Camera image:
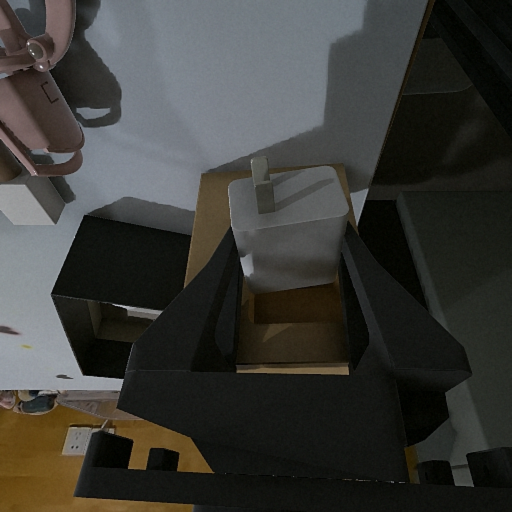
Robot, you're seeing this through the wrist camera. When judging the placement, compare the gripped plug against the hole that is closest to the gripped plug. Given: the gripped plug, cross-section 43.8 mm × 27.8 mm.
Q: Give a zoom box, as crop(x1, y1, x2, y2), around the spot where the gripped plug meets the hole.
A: crop(150, 80, 430, 360)
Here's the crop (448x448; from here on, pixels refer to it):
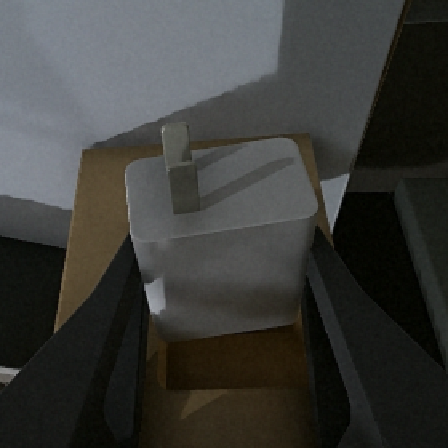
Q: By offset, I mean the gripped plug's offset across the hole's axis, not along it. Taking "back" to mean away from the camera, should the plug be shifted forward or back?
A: forward
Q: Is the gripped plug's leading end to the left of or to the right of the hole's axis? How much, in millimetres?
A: 4 mm left
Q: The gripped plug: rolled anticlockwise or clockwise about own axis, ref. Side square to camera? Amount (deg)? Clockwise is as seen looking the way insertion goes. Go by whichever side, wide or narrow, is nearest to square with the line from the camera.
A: 7° anticlockwise
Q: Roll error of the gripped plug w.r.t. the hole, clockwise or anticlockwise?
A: Anticlockwise
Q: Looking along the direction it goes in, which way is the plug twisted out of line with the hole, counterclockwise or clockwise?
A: It's twisted 7° counterclockwise out of line.
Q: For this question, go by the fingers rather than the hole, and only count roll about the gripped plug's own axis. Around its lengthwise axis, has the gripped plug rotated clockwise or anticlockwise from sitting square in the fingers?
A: Anticlockwise
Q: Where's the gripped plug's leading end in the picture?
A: [222, 296]
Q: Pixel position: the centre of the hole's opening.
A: [236, 340]
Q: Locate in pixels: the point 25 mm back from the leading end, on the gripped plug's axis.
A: [219, 248]
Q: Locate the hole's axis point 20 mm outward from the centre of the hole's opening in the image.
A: [236, 304]
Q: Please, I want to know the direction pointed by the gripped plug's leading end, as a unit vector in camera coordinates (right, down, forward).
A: [0.10, 0.56, 0.82]
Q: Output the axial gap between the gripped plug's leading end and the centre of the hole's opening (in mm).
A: 1
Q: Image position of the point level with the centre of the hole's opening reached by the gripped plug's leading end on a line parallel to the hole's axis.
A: [222, 299]
